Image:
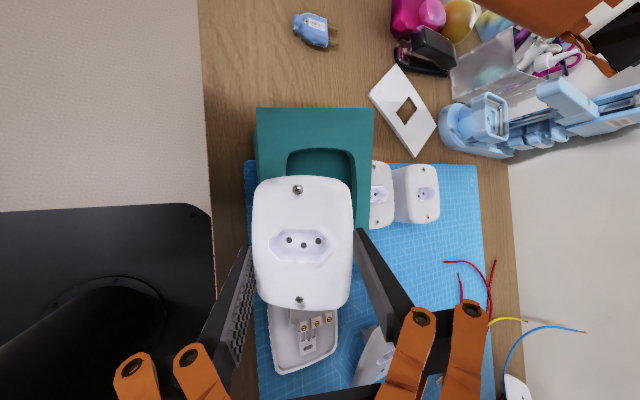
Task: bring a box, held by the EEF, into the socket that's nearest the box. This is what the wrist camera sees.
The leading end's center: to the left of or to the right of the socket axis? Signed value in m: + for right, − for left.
-0.008
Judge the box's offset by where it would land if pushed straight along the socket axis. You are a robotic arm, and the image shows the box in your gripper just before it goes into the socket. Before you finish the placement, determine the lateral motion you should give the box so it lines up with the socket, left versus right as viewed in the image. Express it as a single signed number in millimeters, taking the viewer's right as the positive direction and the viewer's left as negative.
+8 mm
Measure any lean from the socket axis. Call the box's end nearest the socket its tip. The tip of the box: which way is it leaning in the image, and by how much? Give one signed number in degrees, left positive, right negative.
-12°
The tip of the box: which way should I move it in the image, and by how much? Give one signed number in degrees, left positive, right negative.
12°
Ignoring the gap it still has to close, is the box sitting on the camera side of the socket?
No
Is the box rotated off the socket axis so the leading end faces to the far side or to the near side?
far side
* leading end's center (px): (315, 229)
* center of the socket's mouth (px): (320, 197)
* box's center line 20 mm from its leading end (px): (309, 235)
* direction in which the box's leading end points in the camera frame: [0.18, -0.07, 0.98]
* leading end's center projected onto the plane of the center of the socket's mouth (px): (314, 223)
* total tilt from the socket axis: 16°
